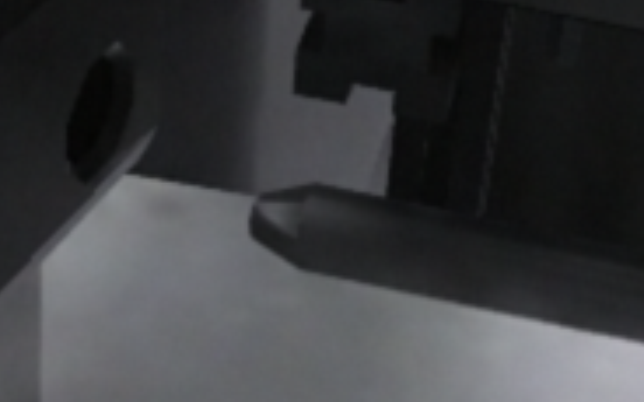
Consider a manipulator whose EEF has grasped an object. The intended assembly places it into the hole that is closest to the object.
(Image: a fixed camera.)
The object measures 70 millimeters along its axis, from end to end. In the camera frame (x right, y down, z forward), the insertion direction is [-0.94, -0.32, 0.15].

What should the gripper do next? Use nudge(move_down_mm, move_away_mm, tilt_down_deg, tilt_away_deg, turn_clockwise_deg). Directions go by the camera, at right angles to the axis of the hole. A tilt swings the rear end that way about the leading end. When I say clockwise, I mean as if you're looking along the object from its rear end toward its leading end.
nudge(-3.2, -9.5, 7, -1, 0)

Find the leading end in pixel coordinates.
(255, 216)

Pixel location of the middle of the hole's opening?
(96, 112)

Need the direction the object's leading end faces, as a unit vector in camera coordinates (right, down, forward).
[-0.97, -0.20, 0.13]

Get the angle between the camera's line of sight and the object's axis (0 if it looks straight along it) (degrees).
73°

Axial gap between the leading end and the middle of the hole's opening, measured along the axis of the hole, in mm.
9.5 mm

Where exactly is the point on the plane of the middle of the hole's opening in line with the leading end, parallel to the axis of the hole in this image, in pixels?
(131, 174)

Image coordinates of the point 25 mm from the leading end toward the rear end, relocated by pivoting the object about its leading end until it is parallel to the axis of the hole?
(592, 331)
